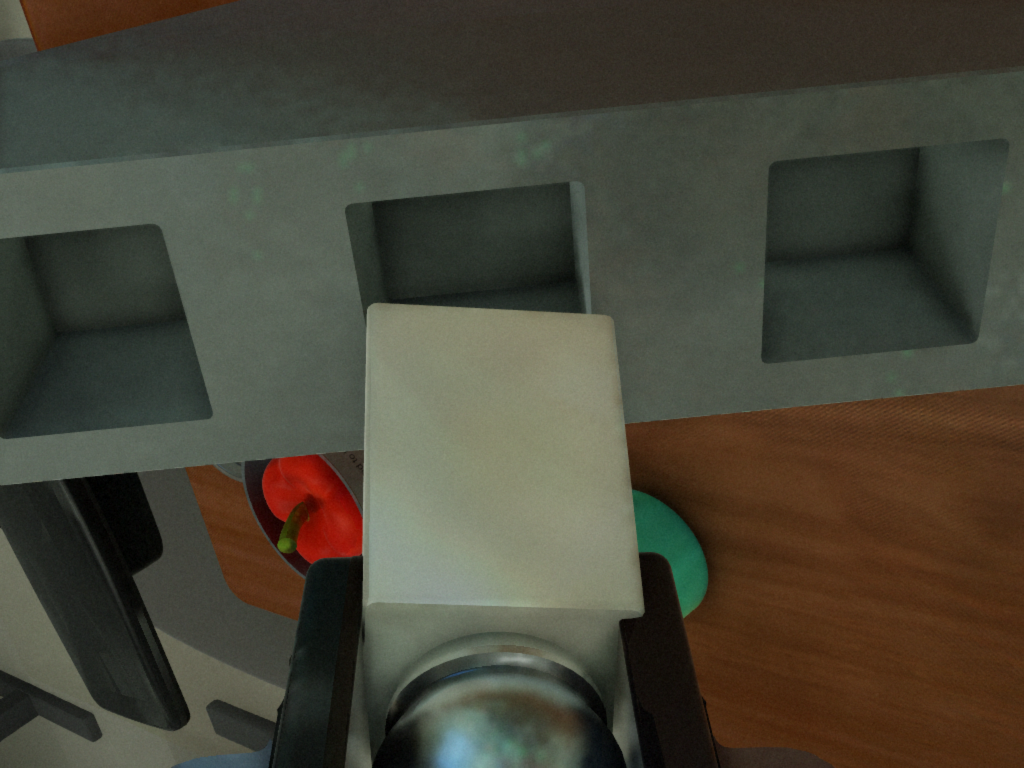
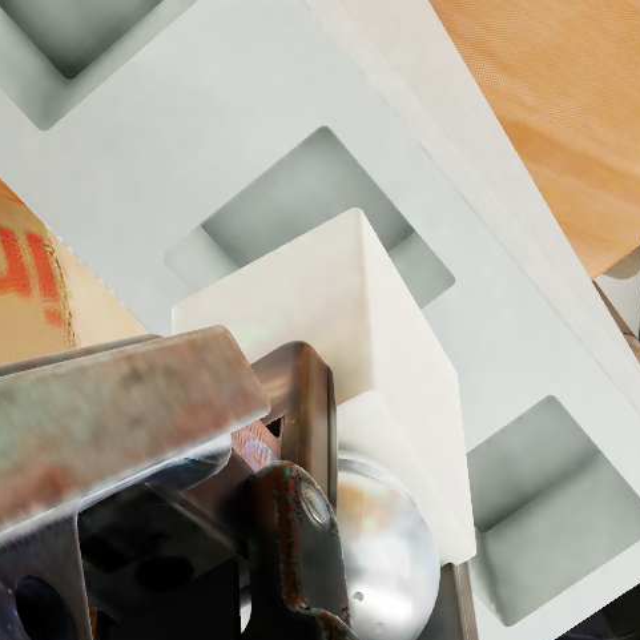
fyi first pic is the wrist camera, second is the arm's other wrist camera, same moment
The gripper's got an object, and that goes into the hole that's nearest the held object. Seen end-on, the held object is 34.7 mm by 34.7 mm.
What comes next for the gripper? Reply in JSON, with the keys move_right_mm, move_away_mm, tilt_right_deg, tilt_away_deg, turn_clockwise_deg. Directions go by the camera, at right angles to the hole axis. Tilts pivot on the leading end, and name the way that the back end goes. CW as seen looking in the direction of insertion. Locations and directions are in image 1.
{"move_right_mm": -0.2, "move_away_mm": -0.2, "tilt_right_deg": 0, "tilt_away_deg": 1, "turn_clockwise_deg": -10}

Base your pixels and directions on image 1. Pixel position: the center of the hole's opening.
(476, 297)

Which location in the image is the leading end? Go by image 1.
(483, 408)

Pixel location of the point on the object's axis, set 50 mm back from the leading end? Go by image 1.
(493, 659)

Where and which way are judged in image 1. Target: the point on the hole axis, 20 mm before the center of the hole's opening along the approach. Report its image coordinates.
(479, 359)

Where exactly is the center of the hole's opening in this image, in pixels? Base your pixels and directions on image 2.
(309, 269)

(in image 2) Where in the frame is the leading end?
(316, 340)

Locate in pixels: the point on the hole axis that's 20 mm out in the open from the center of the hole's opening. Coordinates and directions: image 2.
(313, 311)

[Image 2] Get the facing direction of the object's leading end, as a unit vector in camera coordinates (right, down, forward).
[-0.03, -0.44, 0.90]

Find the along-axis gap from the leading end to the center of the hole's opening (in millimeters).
33.3 mm

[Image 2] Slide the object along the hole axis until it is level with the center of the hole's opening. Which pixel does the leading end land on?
(310, 267)

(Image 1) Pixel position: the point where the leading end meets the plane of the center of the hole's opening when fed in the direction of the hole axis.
(477, 298)
